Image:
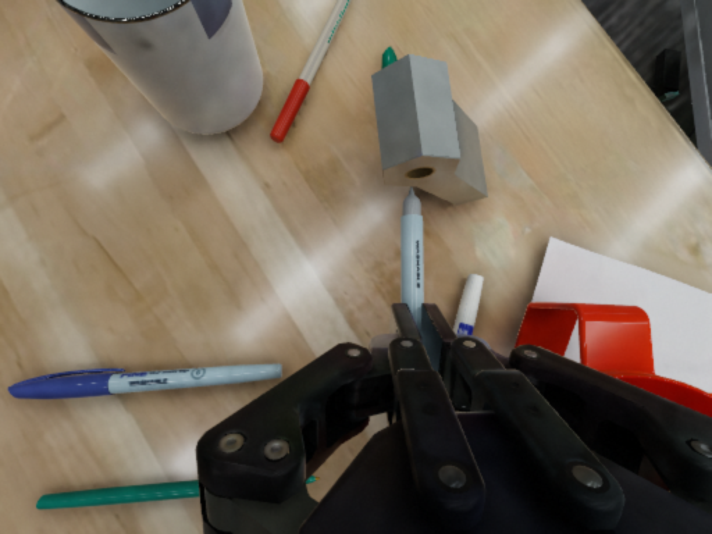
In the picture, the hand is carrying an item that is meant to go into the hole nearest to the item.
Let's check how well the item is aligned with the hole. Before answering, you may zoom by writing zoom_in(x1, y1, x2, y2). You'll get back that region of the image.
zoom_in(330, 120, 480, 270)
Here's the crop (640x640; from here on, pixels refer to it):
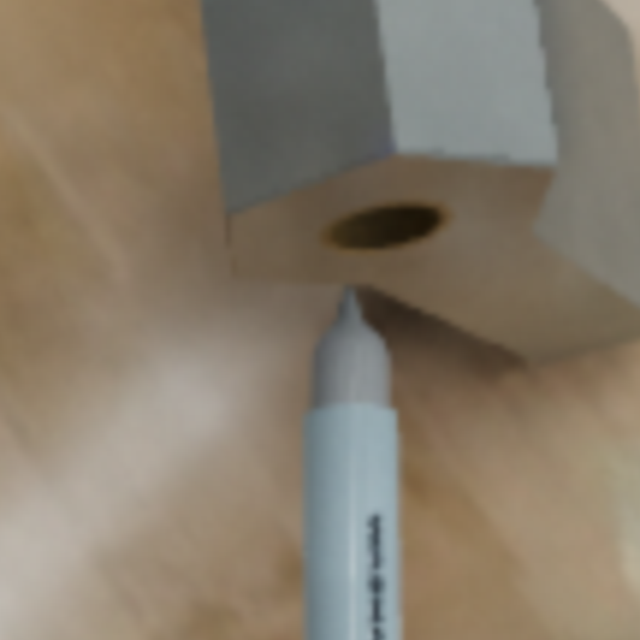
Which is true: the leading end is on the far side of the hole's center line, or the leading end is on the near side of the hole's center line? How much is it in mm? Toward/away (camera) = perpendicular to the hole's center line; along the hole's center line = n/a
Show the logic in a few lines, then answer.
Leading end at (348, 288), hole at (385, 228)
Gap along the axis ≈ 4.0 mm
Pushed straight in, it lands at (344, 254)
Its miss has a component of 19.0 px to the far side
Scale that way ≈ 3.18 px/mm
Offset = 19.0 / 3.18 = 6.0 mm
Answer: 6.0 mm to the far side
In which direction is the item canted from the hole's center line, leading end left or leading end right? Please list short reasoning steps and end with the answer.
Leading end at (348, 288)
30 mm back along its center line: (349, 551)
If it were straight, that would be at (381, 549)
The difference has a component of 31.6 px left
At about 9.21 px/mm, that's 31.6 / 9.21 = 3.4 mm
Its back end leans asin(3.4 / 30) = 7° that way, so its leading end points right
Answer: Right
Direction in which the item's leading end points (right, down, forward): [0.01, -0.99, 0.12]
